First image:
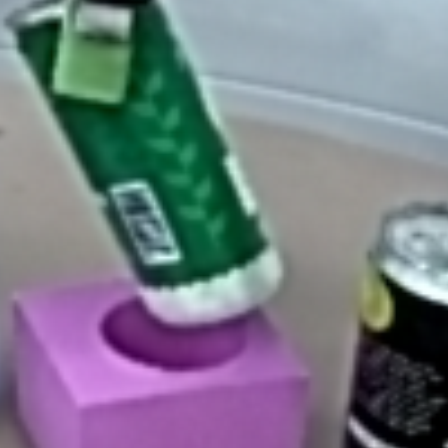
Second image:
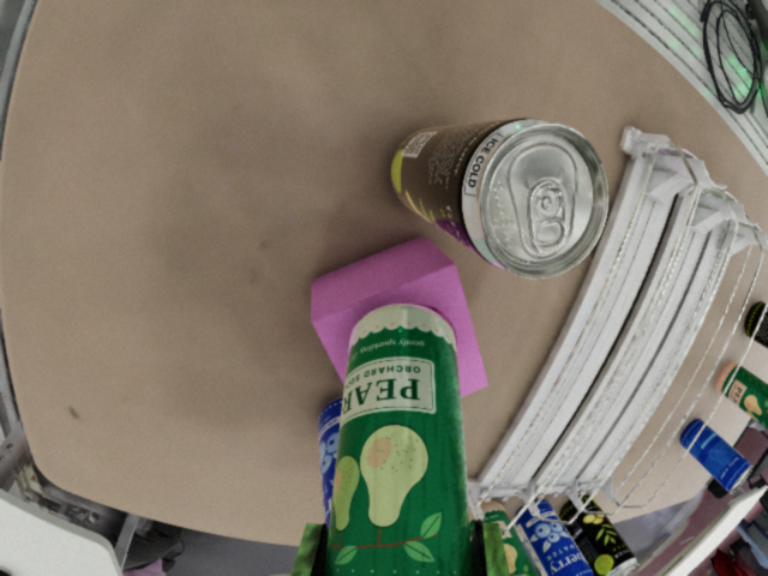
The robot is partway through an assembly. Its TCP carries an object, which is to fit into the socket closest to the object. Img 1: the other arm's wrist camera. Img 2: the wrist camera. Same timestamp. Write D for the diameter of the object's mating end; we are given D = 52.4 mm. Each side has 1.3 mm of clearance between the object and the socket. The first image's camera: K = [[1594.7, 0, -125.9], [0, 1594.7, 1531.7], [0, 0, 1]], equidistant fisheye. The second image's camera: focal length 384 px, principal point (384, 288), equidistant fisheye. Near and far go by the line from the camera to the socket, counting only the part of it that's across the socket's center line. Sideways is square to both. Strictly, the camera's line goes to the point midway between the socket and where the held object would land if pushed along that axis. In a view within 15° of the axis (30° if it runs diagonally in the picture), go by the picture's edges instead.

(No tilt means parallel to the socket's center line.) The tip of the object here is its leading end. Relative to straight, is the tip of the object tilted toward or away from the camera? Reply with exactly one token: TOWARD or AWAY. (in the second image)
TOWARD
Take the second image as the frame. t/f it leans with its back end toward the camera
false
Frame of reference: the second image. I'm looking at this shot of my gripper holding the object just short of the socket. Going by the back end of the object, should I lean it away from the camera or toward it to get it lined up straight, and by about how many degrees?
Toward the camera, 17.0°
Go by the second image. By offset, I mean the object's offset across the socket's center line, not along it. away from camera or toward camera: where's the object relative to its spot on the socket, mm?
toward camera, 18.0 mm
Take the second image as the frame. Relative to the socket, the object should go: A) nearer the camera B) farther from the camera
B
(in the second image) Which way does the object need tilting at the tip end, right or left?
Left
